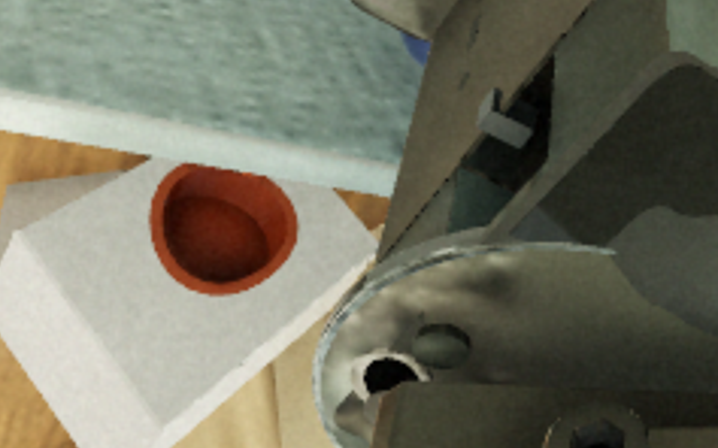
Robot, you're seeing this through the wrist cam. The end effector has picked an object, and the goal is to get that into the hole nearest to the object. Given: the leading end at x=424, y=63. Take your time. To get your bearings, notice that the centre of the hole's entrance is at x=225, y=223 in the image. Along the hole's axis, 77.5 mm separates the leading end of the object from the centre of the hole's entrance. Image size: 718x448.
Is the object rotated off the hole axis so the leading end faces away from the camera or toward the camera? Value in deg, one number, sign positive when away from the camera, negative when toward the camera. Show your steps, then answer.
Leading end at x=424, y=63
10 mm back along its center line: x=452, y=21
If it were straight, that would be at x=450, y=29
The difference has a component of 9.5 px away from the camera
At about 3.52 px/mm, that's 9.5 / 3.52 = 2.7 mm
Its back end leans asin(2.7 / 10) = 16° that way, so its leading end points toward the camera
Answer: -16
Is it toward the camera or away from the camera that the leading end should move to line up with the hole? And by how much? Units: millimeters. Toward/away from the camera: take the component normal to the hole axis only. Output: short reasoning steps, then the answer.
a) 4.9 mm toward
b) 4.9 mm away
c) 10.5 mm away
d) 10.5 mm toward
Leading end at x=424, y=63, hole at x=225, y=223
Gap along the axis ≈ 77.5 mm
Pushed straight in, it lands at x=267, y=275
Its miss has a component of 20.0 px toward the camera
Scale that way ≈ 4.05 px/mm
Offset = 20.0 / 4.05 = 4.9 mm
Answer: b
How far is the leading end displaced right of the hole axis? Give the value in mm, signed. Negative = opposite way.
+14.6
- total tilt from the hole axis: 16°
